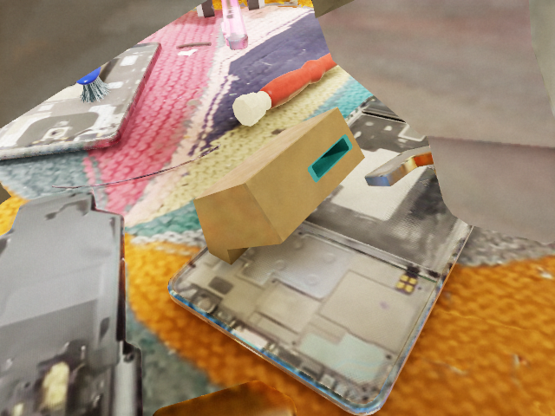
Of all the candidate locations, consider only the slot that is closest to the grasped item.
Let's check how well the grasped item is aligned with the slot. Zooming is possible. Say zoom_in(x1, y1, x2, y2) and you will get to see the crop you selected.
zoom_in(260, 50, 500, 290)
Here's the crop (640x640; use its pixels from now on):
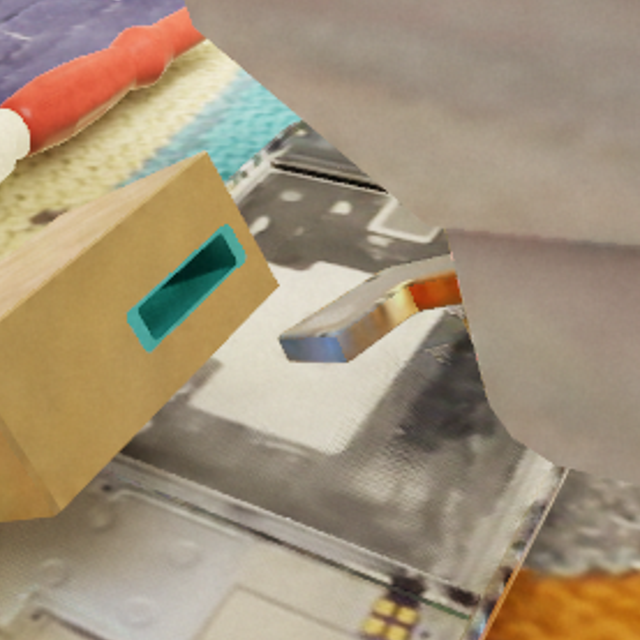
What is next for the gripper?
Swing the grasped item's tail end 3° toward the top of the picture and 12° further from the camera, pivoting on its leading end. Turn it 6° anticlockwise, as seen from its tail end. Move the grasped item 8 mm toward the top of the picture and 5 mm further from the camera. Then push it straight in.
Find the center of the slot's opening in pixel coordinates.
(189, 285)
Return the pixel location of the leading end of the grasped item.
(326, 318)
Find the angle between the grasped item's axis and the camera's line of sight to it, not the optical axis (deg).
42°
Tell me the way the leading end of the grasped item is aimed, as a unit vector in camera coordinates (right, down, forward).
[-0.46, 0.03, 0.89]
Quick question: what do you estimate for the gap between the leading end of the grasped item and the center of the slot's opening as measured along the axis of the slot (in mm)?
21 mm
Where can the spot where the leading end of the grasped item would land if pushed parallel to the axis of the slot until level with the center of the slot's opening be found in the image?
(178, 356)
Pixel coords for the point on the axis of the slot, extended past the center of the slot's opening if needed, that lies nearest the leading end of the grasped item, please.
(335, 237)
